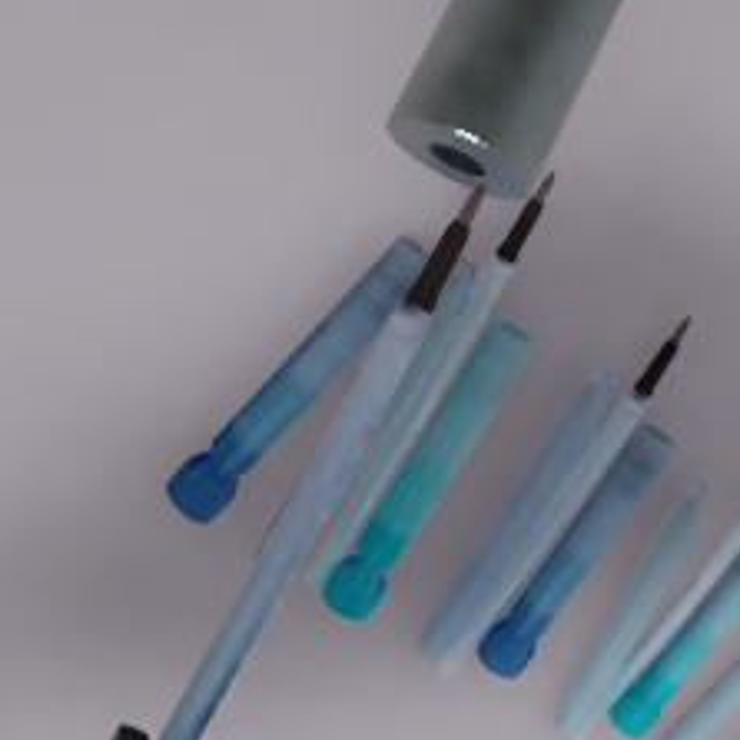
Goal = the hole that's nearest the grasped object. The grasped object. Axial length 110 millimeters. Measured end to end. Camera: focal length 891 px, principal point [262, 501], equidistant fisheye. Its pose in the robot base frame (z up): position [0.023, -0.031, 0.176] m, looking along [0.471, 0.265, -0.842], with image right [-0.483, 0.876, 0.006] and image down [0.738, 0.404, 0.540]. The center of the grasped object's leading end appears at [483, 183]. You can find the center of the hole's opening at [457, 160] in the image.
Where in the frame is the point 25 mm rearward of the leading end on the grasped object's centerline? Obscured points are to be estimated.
[402, 334]

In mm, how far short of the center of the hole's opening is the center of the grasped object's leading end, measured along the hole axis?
1.7 mm

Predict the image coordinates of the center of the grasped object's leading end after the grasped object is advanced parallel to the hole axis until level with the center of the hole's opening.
[488, 174]

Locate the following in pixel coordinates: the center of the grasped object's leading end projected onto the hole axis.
[452, 169]

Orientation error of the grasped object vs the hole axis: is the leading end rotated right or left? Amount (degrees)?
1° right

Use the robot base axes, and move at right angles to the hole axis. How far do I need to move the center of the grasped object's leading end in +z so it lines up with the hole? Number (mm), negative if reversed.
-2.3

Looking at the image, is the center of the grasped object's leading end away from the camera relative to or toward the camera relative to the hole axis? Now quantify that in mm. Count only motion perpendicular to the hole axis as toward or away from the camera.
1.0 mm toward

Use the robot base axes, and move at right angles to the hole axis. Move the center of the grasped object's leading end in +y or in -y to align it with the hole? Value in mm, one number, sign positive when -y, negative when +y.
+4.4

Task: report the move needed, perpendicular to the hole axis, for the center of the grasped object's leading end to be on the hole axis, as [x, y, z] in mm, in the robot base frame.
[0.9, -4.4, -2.3]

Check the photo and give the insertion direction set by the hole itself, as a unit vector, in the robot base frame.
[-0.94, 0.00, -0.35]

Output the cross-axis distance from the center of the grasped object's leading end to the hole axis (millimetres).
5.0
